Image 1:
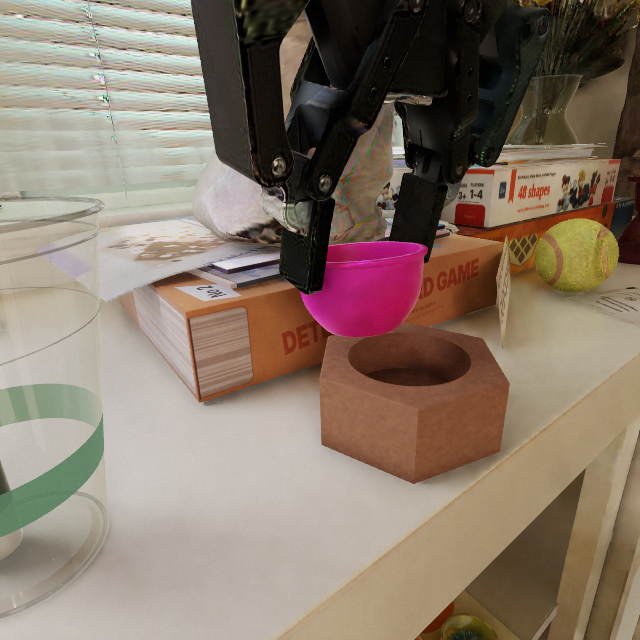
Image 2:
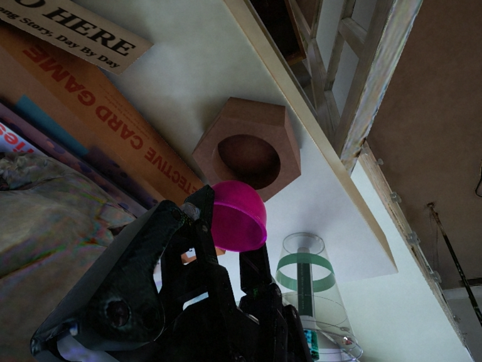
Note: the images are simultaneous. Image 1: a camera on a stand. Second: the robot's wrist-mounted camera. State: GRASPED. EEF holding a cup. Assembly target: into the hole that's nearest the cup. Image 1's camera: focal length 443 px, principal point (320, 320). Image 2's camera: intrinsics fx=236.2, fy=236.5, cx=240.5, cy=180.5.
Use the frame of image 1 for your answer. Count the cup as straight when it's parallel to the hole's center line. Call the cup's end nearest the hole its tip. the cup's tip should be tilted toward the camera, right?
no
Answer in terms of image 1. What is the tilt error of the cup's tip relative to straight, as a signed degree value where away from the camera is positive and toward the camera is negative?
-4°
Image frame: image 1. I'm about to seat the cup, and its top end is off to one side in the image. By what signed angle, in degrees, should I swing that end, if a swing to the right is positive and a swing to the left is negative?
4°
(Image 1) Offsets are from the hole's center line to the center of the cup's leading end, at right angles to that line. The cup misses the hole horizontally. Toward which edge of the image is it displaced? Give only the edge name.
left
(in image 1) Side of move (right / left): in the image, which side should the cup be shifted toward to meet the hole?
Right
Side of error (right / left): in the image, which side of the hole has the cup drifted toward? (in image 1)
Left
